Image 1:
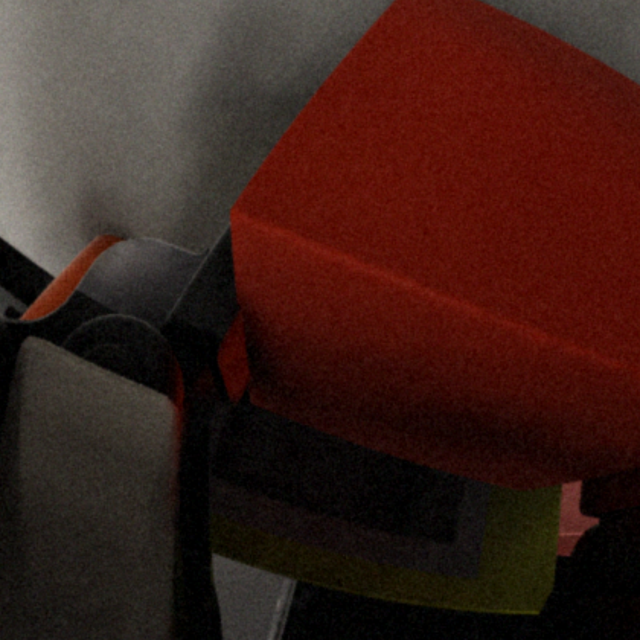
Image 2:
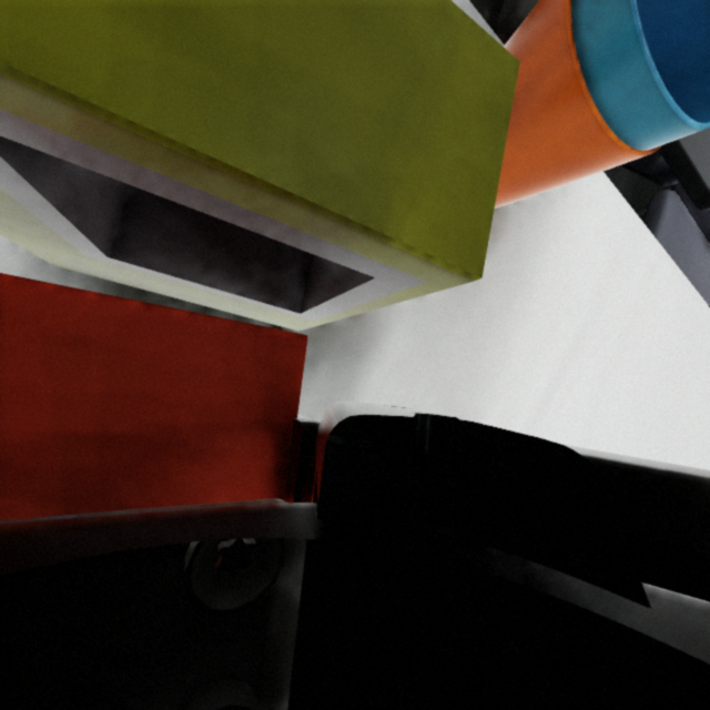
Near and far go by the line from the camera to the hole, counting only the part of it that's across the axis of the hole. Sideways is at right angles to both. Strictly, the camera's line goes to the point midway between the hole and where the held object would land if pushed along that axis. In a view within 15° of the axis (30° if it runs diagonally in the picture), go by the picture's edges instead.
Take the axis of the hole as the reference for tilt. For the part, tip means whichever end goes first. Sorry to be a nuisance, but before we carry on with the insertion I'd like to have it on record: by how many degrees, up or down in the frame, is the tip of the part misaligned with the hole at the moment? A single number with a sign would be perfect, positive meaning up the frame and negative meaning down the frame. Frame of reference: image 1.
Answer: +4°
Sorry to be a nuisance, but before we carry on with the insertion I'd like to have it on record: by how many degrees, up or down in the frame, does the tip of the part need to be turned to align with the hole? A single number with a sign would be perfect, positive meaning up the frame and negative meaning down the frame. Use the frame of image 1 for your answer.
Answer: -4°
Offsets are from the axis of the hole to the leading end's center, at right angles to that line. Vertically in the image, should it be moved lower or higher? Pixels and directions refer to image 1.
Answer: Lower
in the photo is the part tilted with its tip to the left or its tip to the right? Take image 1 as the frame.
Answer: right
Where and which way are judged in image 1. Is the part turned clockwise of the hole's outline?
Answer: Yes.
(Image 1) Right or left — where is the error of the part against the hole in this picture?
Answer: Right
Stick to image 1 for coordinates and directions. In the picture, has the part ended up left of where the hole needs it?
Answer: No
